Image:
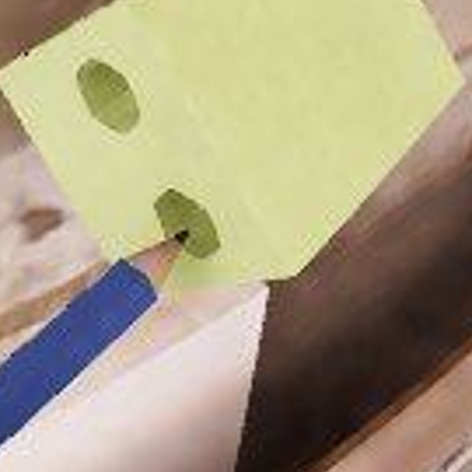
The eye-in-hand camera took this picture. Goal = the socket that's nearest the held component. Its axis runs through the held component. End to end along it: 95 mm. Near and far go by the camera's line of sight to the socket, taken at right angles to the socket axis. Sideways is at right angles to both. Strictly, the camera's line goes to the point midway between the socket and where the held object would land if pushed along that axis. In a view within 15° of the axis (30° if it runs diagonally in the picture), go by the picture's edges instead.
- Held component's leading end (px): (189, 229)
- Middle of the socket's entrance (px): (186, 224)
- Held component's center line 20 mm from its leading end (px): (82, 330)
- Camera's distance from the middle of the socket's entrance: 11.9 cm
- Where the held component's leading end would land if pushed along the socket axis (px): (199, 221)
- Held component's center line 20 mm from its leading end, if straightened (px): (79, 327)
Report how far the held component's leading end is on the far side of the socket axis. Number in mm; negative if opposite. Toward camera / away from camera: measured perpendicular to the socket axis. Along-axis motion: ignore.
-2.8
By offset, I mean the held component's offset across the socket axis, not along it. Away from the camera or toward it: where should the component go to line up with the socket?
Away from it
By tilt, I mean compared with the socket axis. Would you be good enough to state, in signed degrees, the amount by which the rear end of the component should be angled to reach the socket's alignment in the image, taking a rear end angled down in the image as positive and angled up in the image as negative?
-2°
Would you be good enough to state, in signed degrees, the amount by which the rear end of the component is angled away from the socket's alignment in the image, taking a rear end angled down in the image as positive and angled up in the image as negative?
+2°
